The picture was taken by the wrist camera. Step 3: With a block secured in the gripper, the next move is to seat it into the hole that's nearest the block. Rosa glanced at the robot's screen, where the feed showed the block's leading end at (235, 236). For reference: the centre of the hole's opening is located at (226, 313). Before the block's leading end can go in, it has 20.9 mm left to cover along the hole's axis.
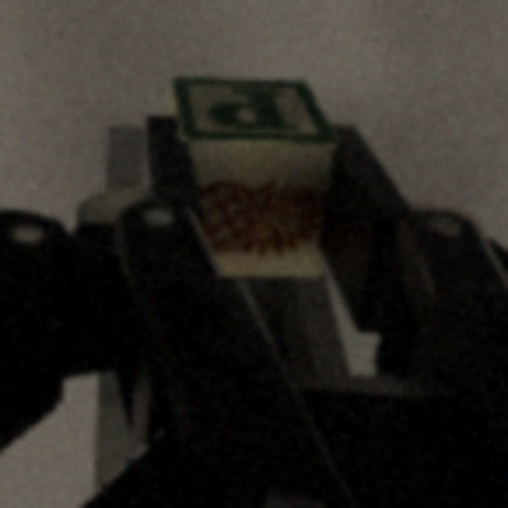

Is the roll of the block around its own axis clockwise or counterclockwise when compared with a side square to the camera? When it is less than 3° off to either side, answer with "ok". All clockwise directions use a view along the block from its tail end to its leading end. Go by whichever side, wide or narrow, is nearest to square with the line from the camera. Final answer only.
Counterclockwise
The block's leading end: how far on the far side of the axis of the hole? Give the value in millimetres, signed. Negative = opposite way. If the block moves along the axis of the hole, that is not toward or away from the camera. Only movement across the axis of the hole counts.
0.8
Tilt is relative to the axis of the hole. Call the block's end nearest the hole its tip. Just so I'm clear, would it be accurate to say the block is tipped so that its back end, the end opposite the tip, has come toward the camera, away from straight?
No
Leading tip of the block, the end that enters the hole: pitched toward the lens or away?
Toward the lens
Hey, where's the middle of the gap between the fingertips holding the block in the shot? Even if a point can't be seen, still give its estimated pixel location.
(246, 166)
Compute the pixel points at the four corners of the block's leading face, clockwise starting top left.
(159, 198), (291, 202), (321, 280), (169, 277)
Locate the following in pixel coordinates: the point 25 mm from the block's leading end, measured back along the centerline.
(247, 127)
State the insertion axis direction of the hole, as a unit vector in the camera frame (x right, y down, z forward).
[-0.05, 0.86, 0.51]
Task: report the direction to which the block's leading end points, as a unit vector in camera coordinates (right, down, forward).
[-0.05, 0.92, 0.39]
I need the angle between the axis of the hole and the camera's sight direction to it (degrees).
46°
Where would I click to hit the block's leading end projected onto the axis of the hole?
(237, 239)
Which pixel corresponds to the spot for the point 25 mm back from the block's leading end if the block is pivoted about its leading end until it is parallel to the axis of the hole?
(248, 136)
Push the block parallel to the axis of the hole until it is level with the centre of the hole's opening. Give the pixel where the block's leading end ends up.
(225, 310)
